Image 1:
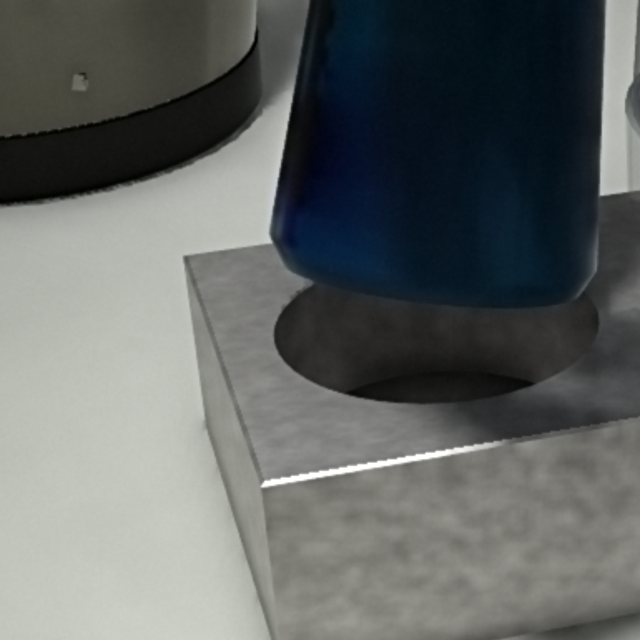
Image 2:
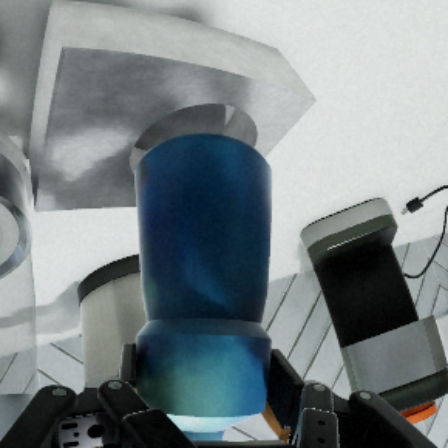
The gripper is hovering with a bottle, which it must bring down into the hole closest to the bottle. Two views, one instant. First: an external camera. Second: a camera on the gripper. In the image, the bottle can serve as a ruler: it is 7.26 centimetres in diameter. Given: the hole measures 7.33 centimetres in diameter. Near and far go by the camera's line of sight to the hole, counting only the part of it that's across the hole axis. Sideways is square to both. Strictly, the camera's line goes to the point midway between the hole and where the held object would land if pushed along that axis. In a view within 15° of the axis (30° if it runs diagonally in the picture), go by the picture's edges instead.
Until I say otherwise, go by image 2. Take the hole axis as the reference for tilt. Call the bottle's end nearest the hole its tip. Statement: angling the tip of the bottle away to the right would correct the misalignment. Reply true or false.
false
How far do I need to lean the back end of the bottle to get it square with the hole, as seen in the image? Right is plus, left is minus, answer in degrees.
18°
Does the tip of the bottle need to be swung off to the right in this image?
No.
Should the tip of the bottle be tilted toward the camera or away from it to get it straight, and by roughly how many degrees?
Away from the camera, 2°
